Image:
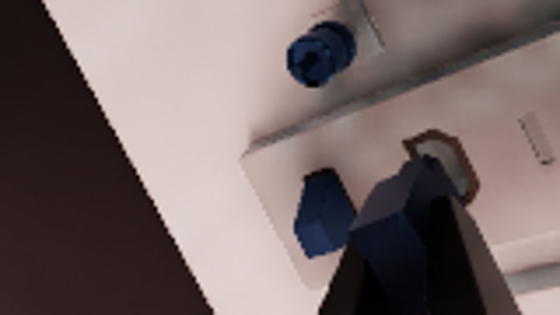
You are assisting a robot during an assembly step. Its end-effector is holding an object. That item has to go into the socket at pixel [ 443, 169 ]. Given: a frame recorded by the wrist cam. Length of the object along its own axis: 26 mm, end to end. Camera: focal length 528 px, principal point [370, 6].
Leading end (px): [437, 188]
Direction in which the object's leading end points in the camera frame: [0.32, -0.23, 0.92]
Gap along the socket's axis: 28 mm
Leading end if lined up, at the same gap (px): [421, 233]
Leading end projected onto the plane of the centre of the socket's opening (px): [457, 131]
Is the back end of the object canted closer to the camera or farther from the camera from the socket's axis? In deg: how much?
1° farther
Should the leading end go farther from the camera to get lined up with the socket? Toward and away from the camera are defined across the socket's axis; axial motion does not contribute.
Yes
